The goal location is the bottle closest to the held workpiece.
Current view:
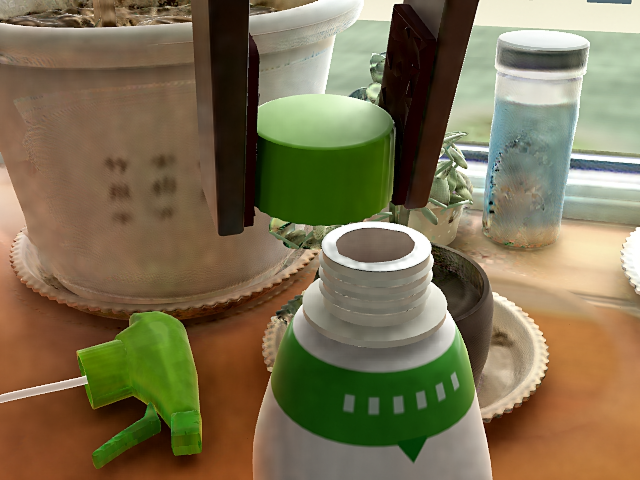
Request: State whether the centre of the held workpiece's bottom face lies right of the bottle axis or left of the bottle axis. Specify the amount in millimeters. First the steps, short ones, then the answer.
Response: Bottom at (319, 189), bottle at (376, 244)
Gap along the axis ≈ 15.7 mm
Pushed straight on, it lands at (319, 254)
Its miss has a component of 56.5 px left
Scale that way ≈ 4.41 px/mm
Offset = 56.5 / 4.41 = 12.8 mm
=> left, 12.8 mm

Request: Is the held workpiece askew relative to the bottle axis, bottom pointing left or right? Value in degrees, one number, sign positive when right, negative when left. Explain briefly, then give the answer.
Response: Bottom at (319, 189)
10 mm back along its center line: (320, 146)
If it were straight, that would be at (319, 145)
The difference has a component of 1.3 px right
At about 4.77 px/mm, that's 1.3 / 4.77 = 0.3 mm
Its rear end leans asin(0.3 / 10) = 2° that way, so its bottom points left
=> -2

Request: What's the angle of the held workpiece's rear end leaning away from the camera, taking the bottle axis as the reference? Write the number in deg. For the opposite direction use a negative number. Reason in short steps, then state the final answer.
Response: Bottom at (319, 189)
10 mm back along its center line: (320, 146)
If it were straight, that would be at (319, 145)
The difference has a component of 1.3 px towards the camera
At about 1.64 px/mm, that's 1.3 / 1.64 = 0.8 mm
Its rear end leans asin(0.8 / 10) = 5° that way, so its bottom points away from the camera
=> -5

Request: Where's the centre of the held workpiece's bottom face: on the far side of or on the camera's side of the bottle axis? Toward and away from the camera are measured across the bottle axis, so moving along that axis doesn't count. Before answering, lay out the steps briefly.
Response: Bottom at (319, 189), bottle at (376, 244)
Gap along the axis ≈ 15.7 mm
Pushed straight on, it lands at (319, 254)
Its miss has a component of 10.0 px towards the camera
Scale that way ≈ 2.02 px/mm
Offset = 10.0 / 2.02 = 5.0 mm
=> camera's side

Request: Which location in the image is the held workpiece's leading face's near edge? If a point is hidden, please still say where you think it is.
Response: (316, 226)

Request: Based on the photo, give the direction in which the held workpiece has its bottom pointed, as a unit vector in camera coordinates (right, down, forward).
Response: [-0.02, 0.86, 0.52]

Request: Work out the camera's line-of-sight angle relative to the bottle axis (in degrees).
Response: 63°

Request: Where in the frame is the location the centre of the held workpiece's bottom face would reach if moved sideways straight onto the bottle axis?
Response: (378, 181)

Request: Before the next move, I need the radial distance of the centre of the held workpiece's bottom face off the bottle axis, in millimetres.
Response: 13.7 mm
